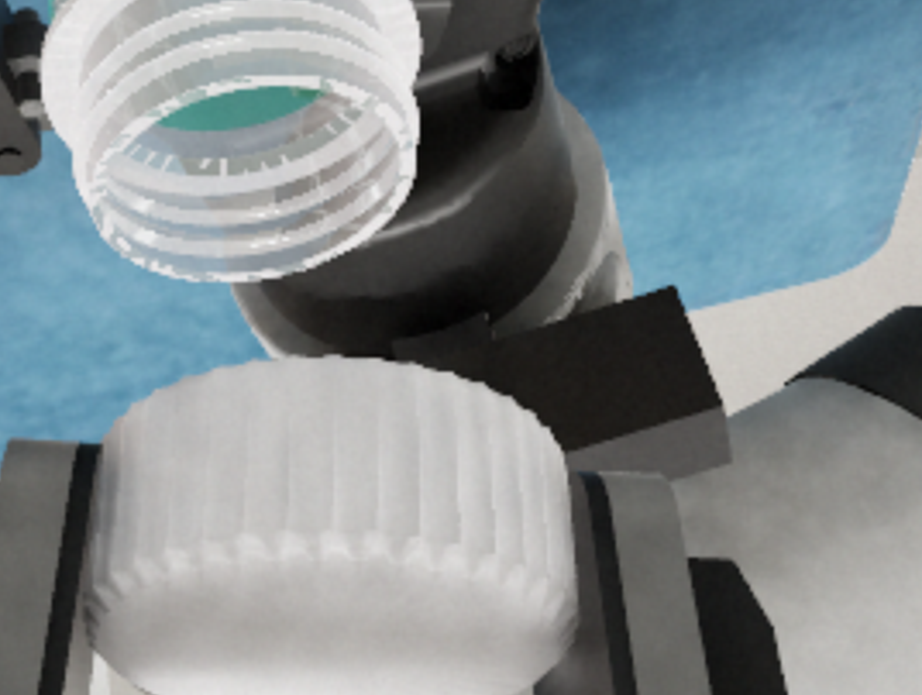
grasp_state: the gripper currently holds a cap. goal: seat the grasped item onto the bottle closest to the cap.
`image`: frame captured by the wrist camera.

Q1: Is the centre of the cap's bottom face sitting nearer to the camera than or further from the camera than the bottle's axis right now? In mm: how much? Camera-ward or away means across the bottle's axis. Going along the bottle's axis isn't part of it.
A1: further, 0.4 mm
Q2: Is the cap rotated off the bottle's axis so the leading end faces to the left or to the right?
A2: right
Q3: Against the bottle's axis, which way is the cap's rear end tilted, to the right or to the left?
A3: left
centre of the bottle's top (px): [255, 188]
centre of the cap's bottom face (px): [330, 474]
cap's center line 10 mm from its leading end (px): [328, 598]
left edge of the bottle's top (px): [91, 220]
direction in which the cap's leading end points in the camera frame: [0.01, -0.76, 0.65]
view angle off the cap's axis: 64 degrees
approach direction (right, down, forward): [-0.19, -0.75, 0.63]
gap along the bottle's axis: 29.0 mm
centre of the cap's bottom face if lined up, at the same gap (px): [311, 476]
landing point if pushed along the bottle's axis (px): [272, 187]
